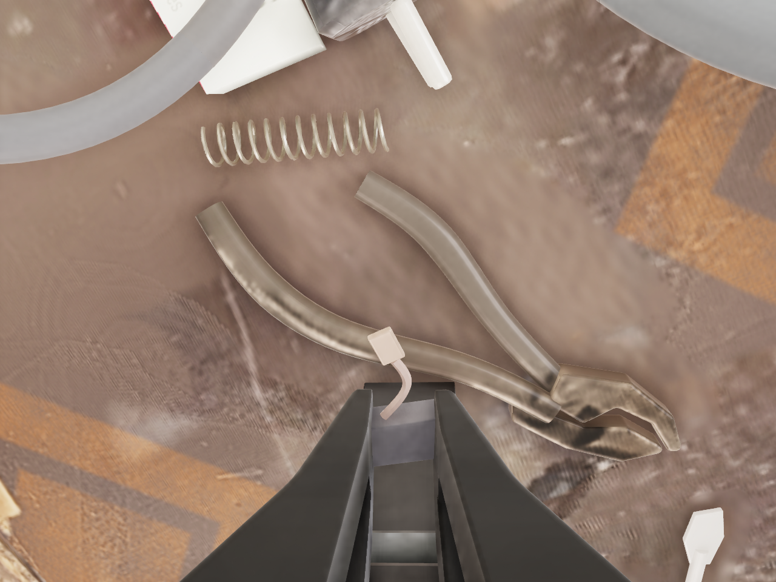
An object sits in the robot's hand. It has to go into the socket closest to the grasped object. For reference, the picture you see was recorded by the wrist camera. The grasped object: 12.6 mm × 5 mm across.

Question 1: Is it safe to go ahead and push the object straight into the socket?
No. Tilt the object's back end 17 degrees away from the camera, pivoting on its leading end. Twist it 10 degrees clockwise, as seen from its back end. Then slide it straight in.

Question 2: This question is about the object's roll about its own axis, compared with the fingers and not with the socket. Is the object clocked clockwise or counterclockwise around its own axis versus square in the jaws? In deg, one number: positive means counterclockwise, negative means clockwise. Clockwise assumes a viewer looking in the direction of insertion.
9
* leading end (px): (403, 452)
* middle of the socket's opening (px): (407, 547)
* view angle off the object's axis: 41 degrees
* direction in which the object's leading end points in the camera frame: [0.04, 0.81, 0.58]

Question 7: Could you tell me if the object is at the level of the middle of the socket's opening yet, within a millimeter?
no
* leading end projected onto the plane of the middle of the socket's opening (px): (406, 548)
